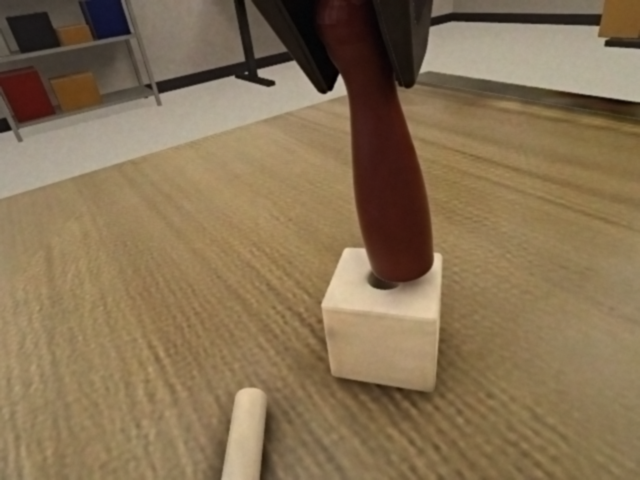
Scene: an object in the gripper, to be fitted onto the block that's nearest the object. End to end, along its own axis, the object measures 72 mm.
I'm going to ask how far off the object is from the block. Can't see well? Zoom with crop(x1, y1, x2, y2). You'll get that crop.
crop(190, 0, 570, 380)
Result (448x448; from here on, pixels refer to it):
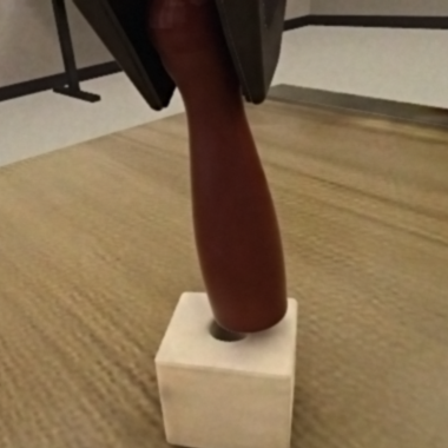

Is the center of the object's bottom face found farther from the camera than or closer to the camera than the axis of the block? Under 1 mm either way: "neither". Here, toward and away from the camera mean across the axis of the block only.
farther

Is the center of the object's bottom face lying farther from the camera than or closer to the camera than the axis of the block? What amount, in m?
farther, 0.0019 m

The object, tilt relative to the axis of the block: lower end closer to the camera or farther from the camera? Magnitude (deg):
farther, 1°

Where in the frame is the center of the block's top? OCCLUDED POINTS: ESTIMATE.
(229, 326)

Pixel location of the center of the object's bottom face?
(250, 311)

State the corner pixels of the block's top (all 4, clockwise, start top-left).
(182, 289), (298, 296), (291, 375), (152, 361)

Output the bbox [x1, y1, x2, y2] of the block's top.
[152, 289, 298, 375]

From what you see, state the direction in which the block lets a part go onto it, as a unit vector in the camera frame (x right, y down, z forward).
[0.11, 0.84, 0.53]

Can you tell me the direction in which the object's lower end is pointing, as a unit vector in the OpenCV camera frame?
[0.22, 0.82, 0.53]

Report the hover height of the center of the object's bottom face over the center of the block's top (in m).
0.0030 m

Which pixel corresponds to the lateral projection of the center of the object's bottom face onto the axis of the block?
(229, 316)

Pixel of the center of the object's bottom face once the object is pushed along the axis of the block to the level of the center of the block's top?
(250, 321)
